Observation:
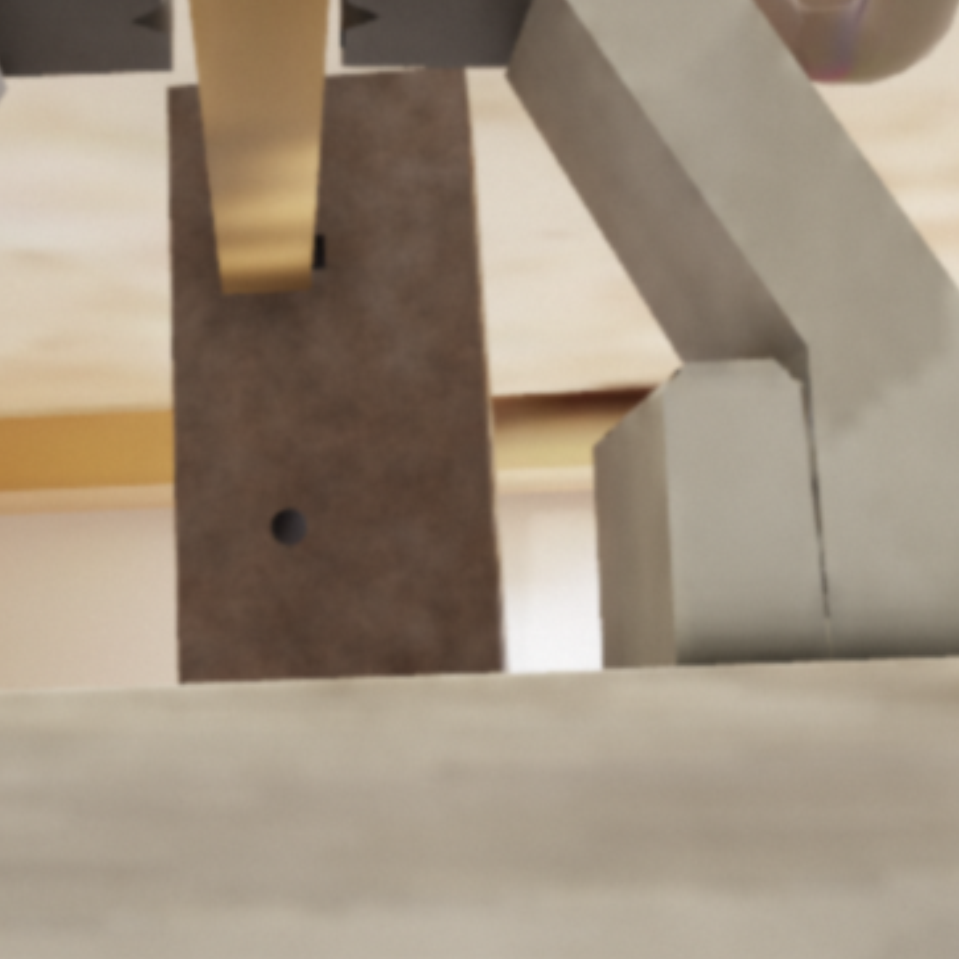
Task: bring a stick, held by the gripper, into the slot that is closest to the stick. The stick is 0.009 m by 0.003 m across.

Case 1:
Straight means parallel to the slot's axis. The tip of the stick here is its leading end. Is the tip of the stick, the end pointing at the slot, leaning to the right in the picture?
No

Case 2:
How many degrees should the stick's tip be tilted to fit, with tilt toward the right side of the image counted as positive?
6°

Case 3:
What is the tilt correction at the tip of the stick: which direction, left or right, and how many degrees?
Right, 6°

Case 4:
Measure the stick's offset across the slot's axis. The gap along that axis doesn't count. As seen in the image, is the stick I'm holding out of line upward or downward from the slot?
downward
